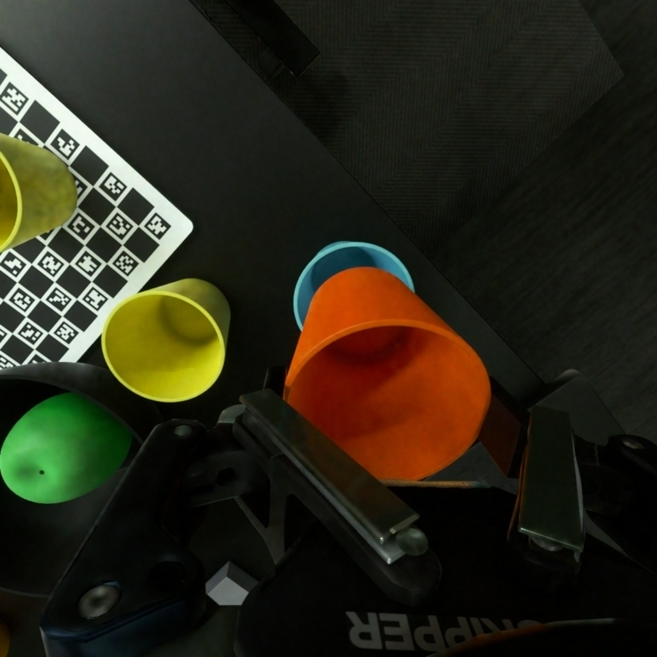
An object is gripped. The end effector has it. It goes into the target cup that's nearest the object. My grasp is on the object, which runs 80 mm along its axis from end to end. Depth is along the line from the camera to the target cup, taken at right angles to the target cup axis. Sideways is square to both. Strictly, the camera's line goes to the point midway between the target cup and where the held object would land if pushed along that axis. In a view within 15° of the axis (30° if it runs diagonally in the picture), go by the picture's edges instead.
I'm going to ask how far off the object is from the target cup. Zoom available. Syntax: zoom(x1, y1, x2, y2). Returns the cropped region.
zoom(200, 170, 520, 490)
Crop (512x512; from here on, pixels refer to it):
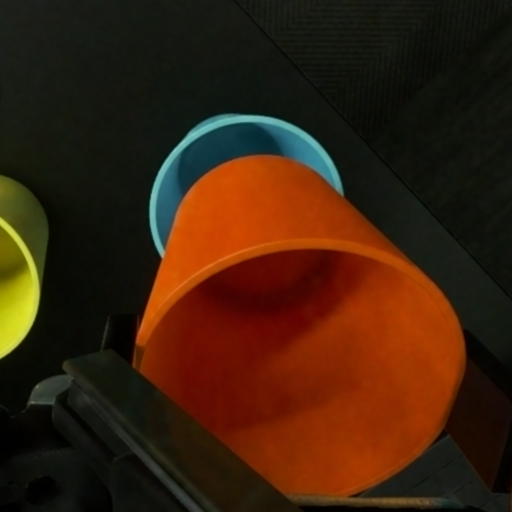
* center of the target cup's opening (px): [248, 214]
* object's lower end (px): [258, 234]
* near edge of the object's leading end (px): [228, 160]
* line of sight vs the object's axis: 27°
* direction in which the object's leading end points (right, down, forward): [-0.04, -0.47, 0.88]
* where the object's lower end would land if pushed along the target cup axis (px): [245, 202]
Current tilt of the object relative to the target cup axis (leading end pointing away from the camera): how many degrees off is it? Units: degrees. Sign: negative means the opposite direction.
-8
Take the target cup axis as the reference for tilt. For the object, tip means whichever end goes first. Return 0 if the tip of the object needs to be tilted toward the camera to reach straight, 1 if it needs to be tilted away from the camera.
1
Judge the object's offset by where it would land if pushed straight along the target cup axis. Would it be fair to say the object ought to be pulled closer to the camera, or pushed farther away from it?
pushed
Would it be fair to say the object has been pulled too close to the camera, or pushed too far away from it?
pulled
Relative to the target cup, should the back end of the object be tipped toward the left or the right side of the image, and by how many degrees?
Toward the right side, 4 degrees
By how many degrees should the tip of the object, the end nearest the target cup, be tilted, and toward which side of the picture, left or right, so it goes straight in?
4° to the left
